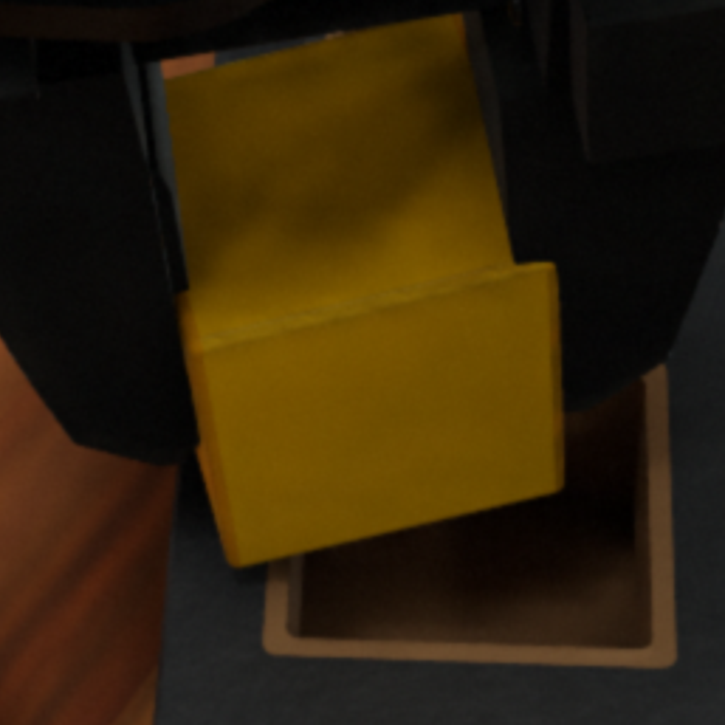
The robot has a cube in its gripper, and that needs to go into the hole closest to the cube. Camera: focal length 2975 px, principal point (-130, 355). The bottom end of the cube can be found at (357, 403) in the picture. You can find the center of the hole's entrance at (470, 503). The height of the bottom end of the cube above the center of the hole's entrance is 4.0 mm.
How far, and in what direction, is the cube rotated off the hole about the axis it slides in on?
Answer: 16 degrees counterclockwise
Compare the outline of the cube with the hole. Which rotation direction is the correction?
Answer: Clockwise
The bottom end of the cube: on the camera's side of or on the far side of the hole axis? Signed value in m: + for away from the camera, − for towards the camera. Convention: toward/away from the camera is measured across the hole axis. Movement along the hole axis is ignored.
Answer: 0.007
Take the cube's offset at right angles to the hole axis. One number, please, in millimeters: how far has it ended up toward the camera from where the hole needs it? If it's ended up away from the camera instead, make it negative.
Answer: -7 mm
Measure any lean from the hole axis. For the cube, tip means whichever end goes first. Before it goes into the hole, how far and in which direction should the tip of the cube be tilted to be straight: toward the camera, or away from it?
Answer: 4° toward the camera
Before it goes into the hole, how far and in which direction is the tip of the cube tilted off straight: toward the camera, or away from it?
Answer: 4° away from the camera
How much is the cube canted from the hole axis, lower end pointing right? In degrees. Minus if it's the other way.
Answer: 3
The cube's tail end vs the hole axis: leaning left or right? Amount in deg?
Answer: left, 3 degrees
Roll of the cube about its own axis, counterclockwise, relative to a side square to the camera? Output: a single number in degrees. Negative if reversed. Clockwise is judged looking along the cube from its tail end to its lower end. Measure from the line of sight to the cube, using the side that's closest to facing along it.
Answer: 9
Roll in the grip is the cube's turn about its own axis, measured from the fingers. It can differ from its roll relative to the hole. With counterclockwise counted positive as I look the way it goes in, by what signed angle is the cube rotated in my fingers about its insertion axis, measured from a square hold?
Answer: 7°
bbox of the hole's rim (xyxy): [285, 370, 656, 649]
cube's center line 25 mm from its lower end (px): (333, 208)
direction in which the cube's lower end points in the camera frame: [0.20, 0.62, 0.76]
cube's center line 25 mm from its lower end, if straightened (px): (352, 192)
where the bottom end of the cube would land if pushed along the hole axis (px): (357, 434)
